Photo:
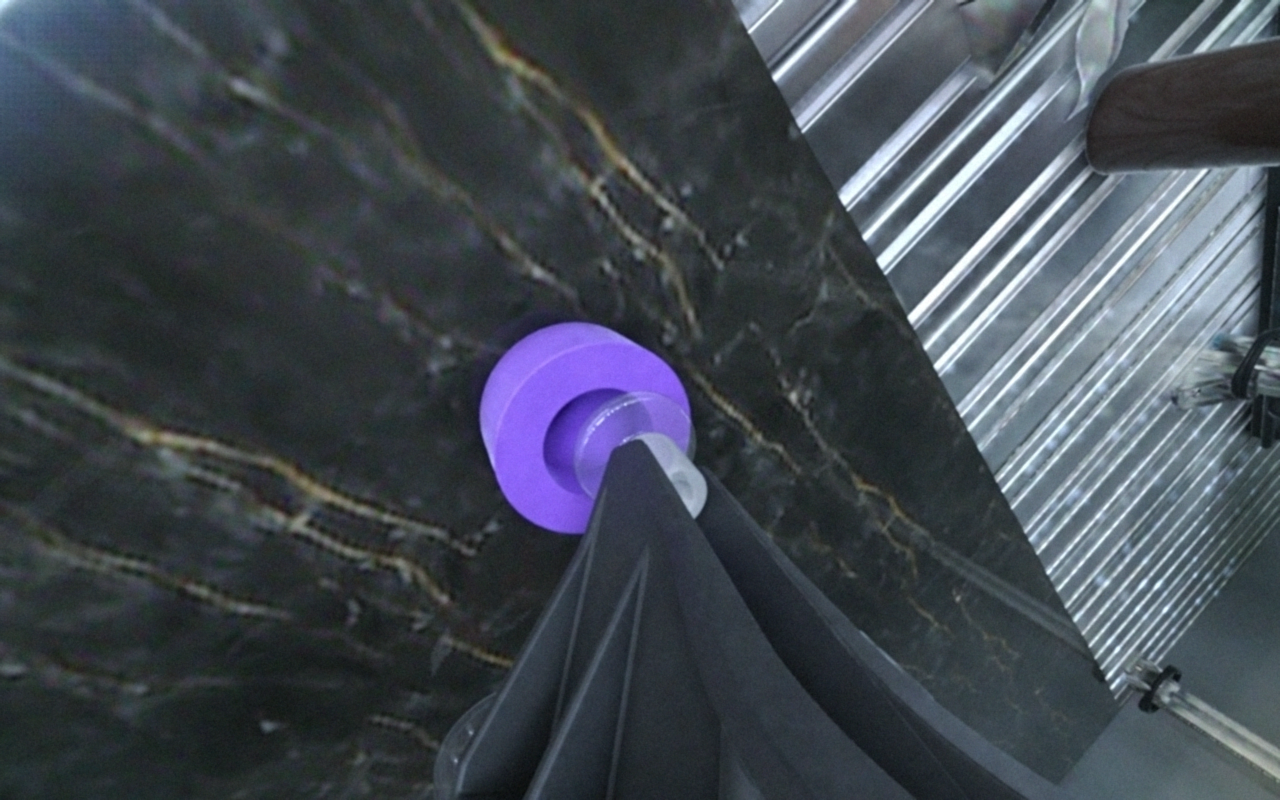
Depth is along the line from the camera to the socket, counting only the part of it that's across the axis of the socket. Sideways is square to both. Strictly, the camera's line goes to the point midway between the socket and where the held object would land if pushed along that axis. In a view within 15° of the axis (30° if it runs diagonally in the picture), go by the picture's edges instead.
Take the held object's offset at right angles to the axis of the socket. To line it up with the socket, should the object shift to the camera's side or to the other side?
the other side
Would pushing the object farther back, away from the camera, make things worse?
No
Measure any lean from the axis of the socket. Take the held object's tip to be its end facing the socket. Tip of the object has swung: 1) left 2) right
2
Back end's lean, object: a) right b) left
b
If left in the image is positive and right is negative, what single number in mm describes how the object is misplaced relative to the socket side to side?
-6.5 mm
